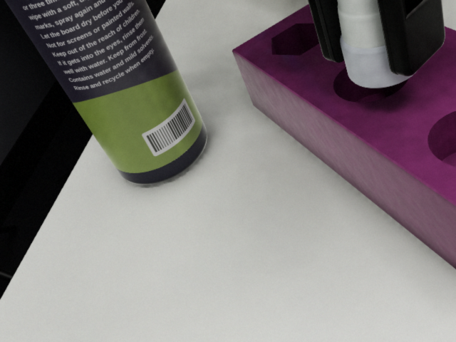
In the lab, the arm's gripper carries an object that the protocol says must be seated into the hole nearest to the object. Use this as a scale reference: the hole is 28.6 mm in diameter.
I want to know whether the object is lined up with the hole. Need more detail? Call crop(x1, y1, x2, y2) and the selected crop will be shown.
crop(246, 0, 456, 210)
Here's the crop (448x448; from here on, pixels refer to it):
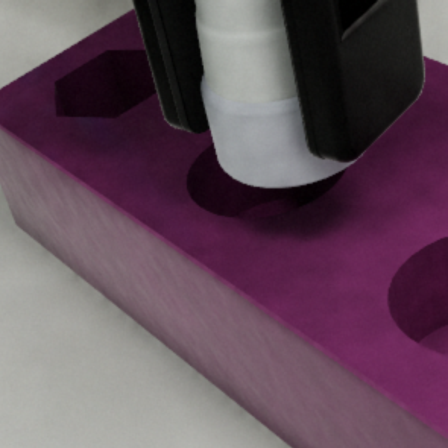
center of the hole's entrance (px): (266, 167)
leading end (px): (295, 140)
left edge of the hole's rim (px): (186, 185)
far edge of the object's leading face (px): (286, 99)
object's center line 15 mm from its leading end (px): (279, 60)
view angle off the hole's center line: 55 deg
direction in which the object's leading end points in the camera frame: [0.34, 0.70, 0.63]
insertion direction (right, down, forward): [0.33, 0.70, 0.63]
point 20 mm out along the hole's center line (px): (246, 71)
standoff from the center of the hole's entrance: 13.9 mm
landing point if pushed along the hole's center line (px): (308, 208)

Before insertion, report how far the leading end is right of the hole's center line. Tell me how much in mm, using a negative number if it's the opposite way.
+5.6

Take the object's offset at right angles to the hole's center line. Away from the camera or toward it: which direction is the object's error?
Toward the camera.
